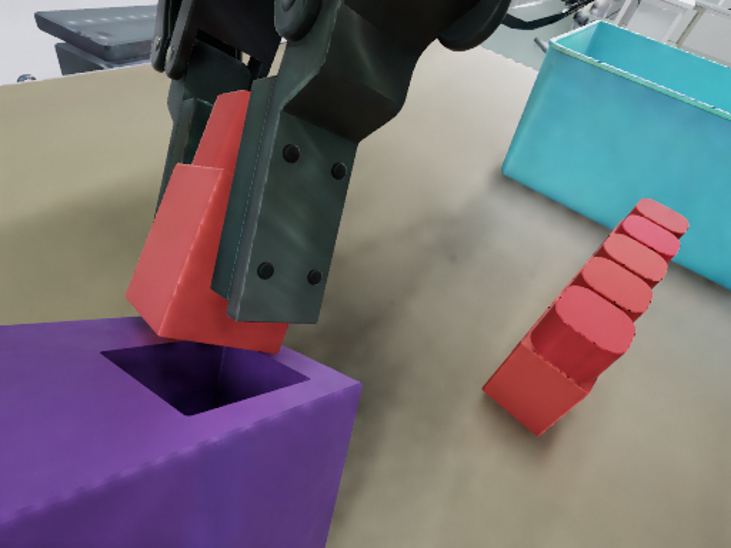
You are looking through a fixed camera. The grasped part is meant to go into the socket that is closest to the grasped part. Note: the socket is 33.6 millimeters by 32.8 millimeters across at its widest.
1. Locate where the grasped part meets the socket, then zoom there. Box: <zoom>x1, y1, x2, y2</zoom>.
<zoom>60, 128, 480, 548</zoom>
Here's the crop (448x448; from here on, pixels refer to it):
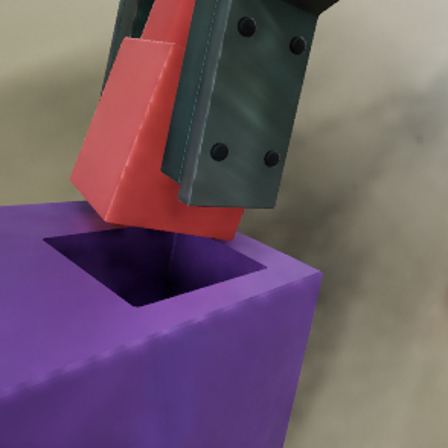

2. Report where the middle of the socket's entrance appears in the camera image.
(161, 253)

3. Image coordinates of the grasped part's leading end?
(150, 210)

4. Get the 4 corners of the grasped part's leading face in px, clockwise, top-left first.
(67, 179), (181, 202), (234, 241), (104, 222)

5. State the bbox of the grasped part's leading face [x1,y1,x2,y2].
[67, 179, 234, 241]

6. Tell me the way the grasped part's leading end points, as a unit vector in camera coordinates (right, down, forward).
[-0.35, 0.94, -0.01]

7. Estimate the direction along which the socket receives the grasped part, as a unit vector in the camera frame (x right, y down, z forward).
[-0.22, 0.97, 0.12]

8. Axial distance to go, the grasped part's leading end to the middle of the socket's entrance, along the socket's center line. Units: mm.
3.4 mm

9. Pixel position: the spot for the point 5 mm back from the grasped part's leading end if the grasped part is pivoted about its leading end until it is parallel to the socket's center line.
(154, 191)

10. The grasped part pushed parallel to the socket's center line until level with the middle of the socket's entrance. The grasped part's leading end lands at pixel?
(148, 223)

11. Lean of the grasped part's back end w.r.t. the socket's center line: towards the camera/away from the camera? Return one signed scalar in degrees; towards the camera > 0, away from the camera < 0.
-4.4

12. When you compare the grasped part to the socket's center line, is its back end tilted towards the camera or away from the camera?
Away

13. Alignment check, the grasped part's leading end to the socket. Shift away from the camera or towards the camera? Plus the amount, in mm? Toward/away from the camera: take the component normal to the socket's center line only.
Towards, 18.7 mm

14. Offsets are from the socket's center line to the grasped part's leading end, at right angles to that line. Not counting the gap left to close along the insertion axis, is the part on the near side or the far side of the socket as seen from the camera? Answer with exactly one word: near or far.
far

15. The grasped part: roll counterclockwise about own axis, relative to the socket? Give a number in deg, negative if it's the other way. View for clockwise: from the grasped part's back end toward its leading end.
-14.1
